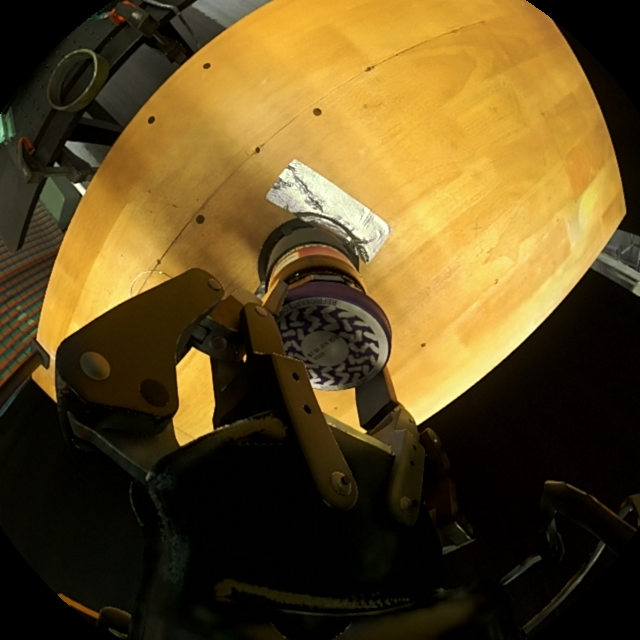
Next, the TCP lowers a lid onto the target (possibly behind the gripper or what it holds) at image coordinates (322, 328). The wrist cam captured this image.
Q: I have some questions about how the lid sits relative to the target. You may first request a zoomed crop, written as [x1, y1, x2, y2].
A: [220, 230, 400, 410]
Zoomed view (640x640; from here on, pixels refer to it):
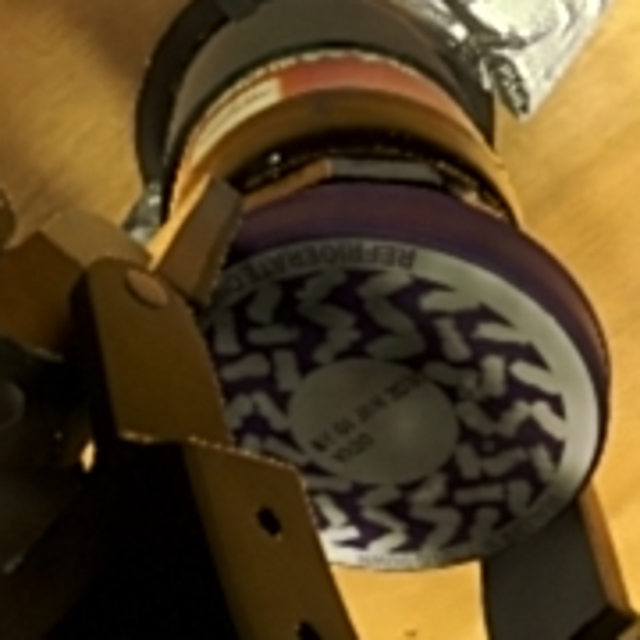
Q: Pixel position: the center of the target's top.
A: (364, 350)
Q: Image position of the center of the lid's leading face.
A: (379, 384)
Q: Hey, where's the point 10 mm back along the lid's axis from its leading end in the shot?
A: (371, 431)
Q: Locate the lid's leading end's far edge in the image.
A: (417, 533)
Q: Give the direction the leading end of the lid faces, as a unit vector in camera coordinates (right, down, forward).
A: [0.14, -0.60, 0.79]
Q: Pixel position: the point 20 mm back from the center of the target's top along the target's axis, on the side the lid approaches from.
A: (378, 418)
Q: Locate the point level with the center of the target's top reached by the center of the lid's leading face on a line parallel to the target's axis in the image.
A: (369, 337)
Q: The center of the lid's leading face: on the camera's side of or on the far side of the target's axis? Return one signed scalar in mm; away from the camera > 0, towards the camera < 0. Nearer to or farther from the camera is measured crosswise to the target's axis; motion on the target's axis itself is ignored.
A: -2.3
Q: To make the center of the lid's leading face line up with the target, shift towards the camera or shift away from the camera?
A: Away
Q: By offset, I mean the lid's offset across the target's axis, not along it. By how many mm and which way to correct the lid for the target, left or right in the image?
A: 1.2 mm left
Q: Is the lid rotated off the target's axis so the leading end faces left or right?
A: Right
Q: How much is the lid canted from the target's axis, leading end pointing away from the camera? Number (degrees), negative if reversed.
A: -8
